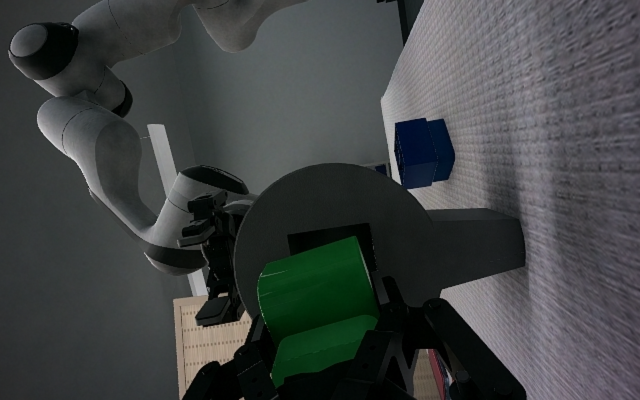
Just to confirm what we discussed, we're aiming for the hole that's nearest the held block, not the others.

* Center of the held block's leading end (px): [325, 292]
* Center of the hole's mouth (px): [334, 269]
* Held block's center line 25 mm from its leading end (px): [324, 312]
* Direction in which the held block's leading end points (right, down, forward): [0.05, -0.17, 0.98]
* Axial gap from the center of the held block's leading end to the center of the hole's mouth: 33.7 mm
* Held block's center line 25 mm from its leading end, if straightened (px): [321, 309]
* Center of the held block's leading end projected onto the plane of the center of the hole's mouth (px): [330, 275]
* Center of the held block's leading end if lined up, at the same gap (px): [330, 285]
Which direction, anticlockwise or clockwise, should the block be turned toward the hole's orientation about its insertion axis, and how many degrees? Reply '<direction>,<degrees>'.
clockwise,9
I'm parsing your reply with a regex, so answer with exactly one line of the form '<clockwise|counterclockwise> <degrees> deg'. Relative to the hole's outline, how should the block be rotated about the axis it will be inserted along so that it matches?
clockwise 9 deg
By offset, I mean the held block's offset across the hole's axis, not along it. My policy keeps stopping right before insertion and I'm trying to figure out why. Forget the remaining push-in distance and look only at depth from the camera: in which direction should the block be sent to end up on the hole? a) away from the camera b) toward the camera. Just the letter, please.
b
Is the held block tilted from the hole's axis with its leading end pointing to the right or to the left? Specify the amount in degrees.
5 deg left
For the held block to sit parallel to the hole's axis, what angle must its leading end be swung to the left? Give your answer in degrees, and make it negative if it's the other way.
-5
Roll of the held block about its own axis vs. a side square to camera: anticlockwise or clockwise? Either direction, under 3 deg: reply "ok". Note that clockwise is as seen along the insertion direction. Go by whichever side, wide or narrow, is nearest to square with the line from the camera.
Anticlockwise
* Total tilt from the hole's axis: 5 deg
